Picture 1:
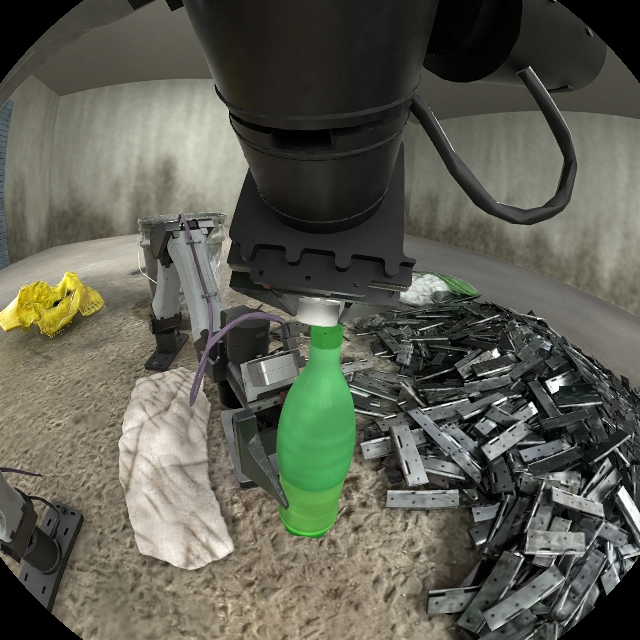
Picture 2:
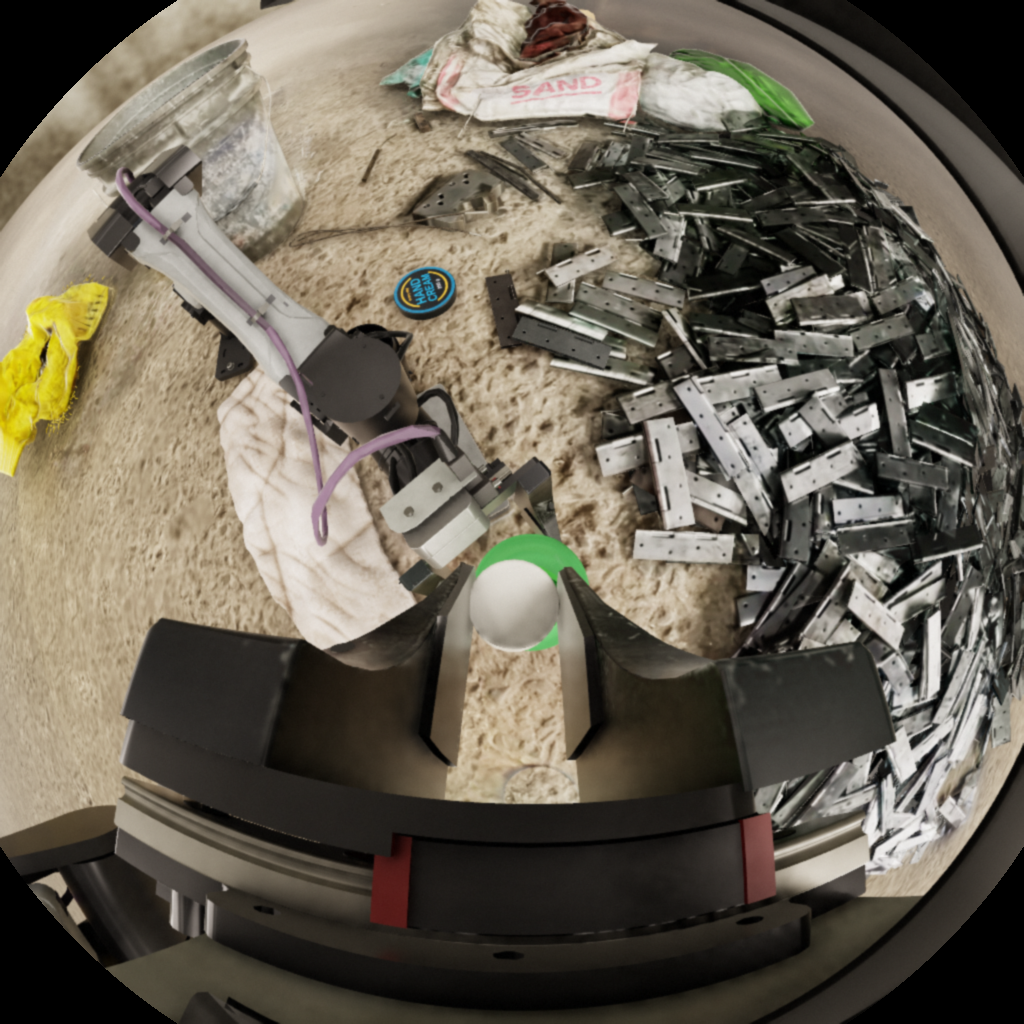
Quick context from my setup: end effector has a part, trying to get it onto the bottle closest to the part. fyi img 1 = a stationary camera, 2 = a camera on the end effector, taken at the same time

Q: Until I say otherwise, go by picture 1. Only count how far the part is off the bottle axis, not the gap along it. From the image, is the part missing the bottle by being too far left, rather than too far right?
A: Yes

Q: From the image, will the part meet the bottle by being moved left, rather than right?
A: No

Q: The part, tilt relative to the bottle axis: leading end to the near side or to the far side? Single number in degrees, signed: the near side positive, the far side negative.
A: 13

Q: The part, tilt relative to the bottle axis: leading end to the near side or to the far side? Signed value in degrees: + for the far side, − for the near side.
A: -13

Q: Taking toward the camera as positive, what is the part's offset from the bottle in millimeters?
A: 4 mm

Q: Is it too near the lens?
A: Yes

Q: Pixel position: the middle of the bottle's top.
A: [327, 327]

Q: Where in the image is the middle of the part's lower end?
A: [316, 322]

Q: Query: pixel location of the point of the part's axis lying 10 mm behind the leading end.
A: [318, 308]

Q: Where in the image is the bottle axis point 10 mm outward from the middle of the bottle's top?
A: [328, 314]

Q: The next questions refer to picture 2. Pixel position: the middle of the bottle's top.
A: [535, 598]

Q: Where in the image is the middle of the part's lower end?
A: [513, 610]

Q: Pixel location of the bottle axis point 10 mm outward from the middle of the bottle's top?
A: [536, 599]

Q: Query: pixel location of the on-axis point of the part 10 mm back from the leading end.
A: [513, 605]

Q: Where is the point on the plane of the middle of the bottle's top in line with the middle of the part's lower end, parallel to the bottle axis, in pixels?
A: [513, 609]

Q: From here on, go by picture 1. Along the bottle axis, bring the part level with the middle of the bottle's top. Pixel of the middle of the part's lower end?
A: [315, 328]
